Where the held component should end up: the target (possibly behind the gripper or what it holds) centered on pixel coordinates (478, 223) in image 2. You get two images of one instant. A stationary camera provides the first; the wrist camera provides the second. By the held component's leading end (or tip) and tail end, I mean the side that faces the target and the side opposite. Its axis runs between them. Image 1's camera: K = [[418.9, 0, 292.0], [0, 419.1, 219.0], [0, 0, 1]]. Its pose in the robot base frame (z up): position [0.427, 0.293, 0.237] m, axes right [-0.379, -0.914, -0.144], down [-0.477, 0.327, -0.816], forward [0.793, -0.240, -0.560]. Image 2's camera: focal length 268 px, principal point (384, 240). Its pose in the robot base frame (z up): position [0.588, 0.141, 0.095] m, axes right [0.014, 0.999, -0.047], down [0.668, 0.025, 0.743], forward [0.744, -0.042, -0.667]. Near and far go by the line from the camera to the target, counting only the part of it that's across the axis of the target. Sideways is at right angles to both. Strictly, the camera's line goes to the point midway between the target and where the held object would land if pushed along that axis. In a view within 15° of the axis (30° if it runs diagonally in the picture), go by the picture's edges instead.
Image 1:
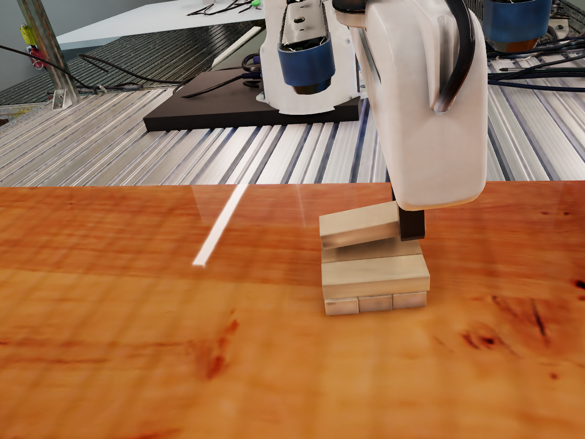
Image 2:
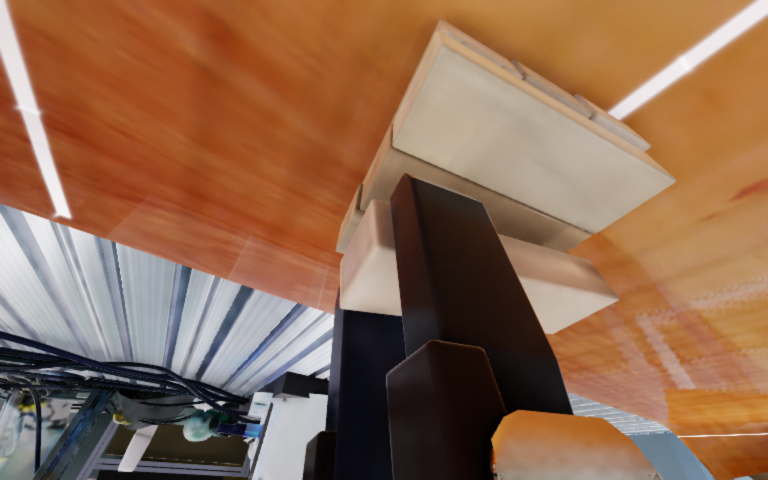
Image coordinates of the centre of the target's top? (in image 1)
(369, 248)

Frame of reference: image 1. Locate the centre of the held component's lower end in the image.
(372, 230)

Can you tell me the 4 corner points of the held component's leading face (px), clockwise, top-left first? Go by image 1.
(323, 229), (419, 210), (426, 231), (324, 250)

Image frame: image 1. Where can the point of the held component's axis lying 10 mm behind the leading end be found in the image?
(369, 220)

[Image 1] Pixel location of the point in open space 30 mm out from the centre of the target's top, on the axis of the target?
(368, 216)

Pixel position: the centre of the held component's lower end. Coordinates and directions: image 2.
(473, 260)

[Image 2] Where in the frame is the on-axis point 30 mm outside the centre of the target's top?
(501, 306)

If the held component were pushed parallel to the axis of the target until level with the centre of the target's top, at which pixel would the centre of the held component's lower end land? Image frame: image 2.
(466, 226)

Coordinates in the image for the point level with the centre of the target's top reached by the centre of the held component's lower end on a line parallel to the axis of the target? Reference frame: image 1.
(372, 245)

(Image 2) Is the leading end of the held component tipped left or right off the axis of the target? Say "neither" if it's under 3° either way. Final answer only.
left

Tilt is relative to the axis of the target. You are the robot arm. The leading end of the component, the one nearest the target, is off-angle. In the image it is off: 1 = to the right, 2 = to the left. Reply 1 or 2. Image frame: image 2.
2

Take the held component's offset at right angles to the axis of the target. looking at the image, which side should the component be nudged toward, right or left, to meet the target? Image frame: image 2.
right

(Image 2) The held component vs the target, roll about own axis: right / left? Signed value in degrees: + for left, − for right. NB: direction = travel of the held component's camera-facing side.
0

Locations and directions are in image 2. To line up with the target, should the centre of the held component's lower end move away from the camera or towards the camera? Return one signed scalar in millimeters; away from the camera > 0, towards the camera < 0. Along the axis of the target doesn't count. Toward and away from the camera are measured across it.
0

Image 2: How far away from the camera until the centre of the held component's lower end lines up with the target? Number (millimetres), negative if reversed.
0

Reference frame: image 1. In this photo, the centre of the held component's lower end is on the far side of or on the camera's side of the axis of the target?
far side

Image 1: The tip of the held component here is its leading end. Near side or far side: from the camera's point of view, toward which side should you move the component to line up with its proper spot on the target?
Near side
